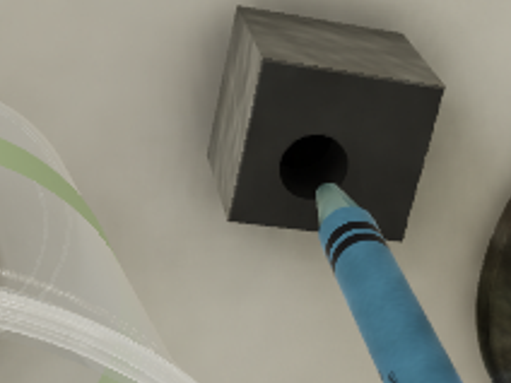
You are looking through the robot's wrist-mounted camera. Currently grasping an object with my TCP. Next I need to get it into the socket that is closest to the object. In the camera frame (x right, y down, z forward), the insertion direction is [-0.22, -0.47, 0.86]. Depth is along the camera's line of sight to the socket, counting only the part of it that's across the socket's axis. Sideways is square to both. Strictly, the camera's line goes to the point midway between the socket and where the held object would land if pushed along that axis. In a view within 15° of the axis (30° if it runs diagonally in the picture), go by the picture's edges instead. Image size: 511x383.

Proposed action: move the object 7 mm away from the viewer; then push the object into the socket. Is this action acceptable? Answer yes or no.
Yes. It's already straight, so go ahead.
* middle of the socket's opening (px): (313, 167)
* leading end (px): (327, 192)
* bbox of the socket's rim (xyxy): [279, 134, 348, 199]
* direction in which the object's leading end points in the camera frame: [-0.22, -0.47, 0.85]
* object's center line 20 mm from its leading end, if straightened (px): (358, 257)
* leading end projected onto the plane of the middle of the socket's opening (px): (298, 132)
